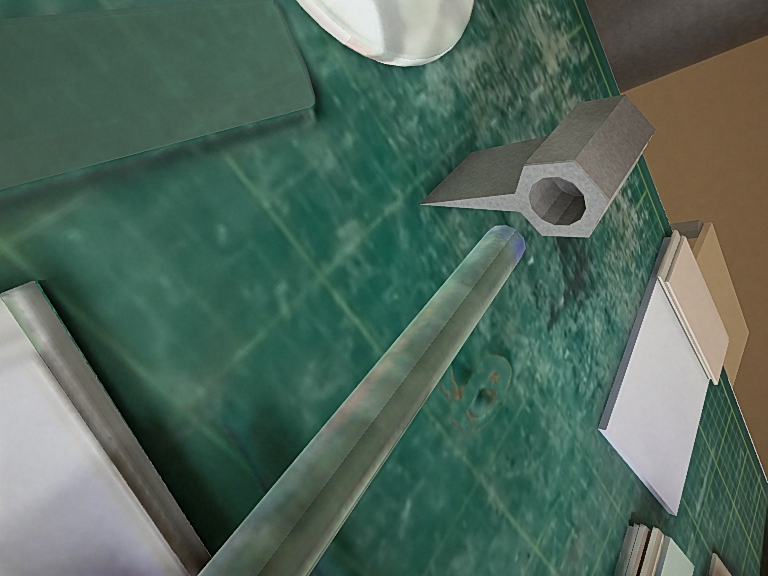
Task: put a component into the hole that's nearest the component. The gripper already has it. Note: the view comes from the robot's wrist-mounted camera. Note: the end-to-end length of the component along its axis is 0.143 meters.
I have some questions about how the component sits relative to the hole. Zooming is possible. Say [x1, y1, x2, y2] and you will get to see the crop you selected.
[380, 100, 690, 410]
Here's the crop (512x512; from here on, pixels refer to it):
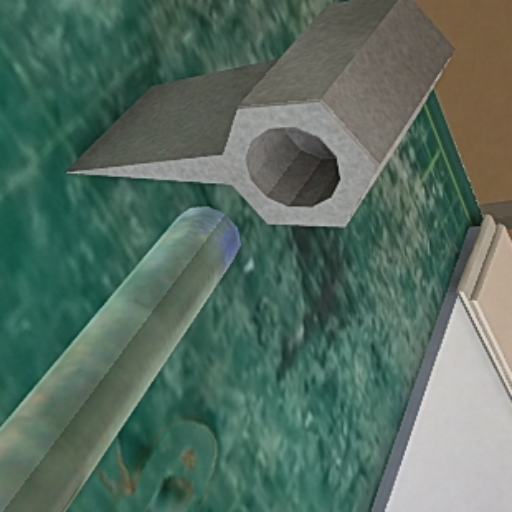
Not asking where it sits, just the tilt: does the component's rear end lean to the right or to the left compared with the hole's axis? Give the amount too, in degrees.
1° right
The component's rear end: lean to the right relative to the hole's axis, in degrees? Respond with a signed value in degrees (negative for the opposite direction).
1
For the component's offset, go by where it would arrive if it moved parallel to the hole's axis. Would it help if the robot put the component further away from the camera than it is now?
Yes
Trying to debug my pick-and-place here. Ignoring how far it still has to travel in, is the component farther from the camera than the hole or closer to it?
Closer
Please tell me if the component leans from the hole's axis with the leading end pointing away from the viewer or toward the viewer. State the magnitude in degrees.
13° away
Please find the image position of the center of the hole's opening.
(290, 168)
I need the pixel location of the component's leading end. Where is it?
(209, 232)
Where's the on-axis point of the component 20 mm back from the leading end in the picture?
(152, 309)
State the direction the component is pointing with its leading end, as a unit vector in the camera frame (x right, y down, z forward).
[0.54, -0.54, 0.65]
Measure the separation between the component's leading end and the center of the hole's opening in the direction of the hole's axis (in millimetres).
25.0
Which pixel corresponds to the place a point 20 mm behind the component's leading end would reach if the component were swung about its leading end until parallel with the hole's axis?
(134, 327)
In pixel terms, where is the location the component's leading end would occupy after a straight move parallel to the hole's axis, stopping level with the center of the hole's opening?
(285, 136)
